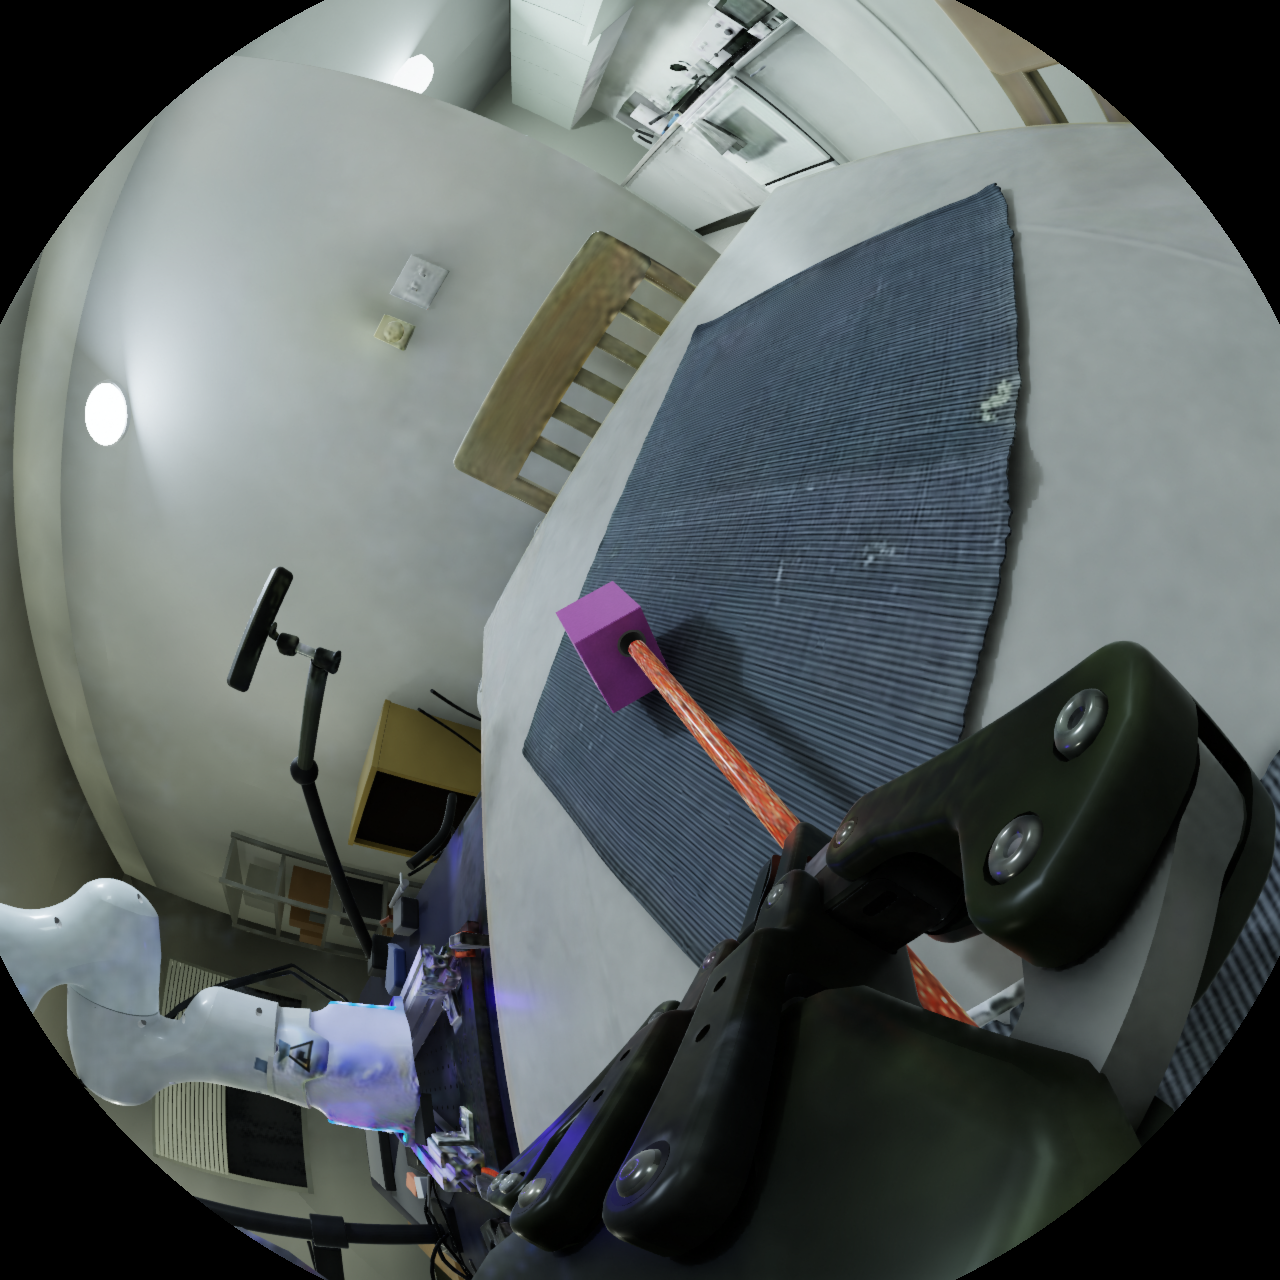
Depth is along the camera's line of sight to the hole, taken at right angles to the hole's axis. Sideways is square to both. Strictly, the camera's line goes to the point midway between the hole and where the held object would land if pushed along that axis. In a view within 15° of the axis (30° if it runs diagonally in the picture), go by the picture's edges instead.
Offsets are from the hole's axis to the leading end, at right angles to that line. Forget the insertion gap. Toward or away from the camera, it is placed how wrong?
Too much toward the camera
